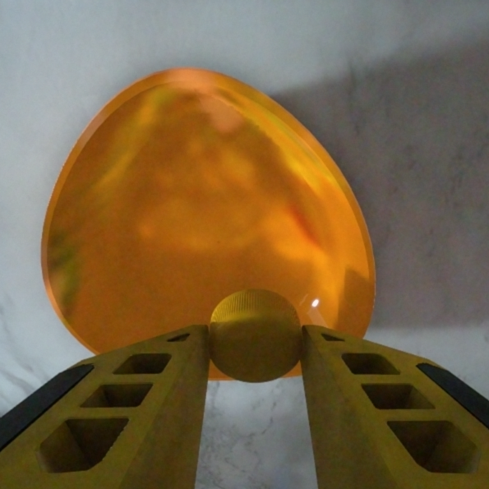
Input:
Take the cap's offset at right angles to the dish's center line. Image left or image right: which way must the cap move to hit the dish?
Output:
Image left
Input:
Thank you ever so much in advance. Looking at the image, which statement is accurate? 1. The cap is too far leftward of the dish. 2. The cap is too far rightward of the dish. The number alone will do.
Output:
2
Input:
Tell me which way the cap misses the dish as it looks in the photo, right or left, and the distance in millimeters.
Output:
Right, 14 millimeters
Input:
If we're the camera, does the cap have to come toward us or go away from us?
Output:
toward us
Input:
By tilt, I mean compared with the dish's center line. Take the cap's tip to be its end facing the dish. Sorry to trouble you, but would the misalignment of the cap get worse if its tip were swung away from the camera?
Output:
Yes
